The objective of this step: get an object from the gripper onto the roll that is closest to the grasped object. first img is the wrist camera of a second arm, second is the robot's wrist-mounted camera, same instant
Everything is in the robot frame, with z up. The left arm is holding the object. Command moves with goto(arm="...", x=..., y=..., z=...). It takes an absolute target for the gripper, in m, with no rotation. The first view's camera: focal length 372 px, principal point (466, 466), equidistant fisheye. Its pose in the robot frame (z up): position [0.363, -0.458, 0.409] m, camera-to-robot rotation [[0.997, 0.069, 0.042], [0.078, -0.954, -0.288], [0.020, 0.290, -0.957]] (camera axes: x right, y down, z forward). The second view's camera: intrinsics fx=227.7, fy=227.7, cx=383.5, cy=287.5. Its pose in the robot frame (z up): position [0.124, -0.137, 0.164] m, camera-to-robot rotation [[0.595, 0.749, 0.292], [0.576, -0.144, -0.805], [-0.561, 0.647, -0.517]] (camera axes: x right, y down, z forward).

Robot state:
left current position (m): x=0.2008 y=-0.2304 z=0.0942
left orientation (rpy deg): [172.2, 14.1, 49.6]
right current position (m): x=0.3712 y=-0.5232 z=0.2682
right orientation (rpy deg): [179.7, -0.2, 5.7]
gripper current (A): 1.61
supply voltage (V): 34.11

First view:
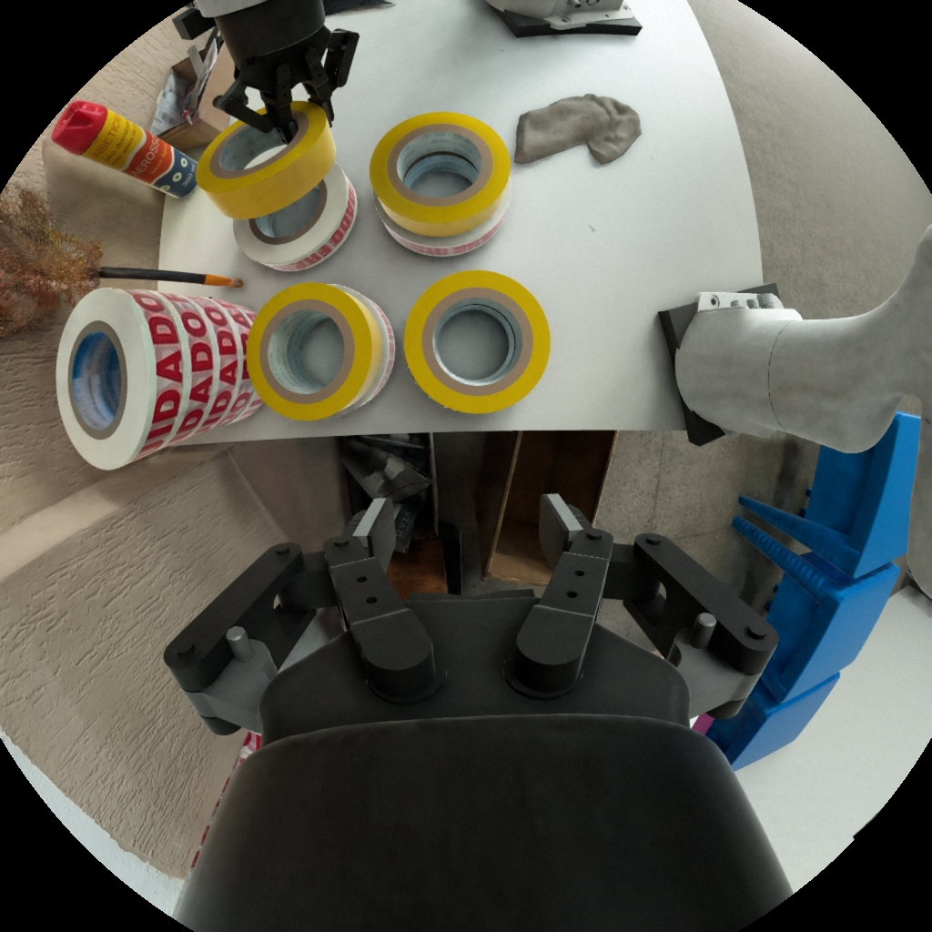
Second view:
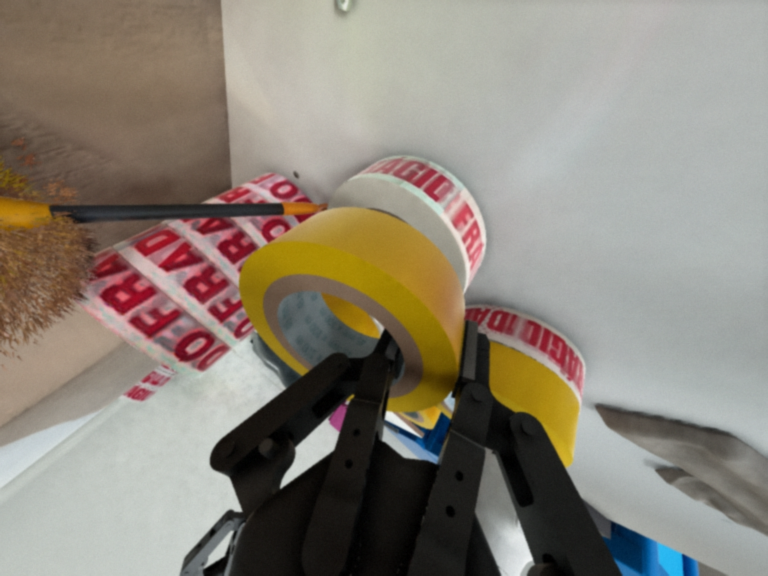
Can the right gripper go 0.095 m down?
goto(arm="right", x=0.3712, y=-0.5232, z=0.1732)
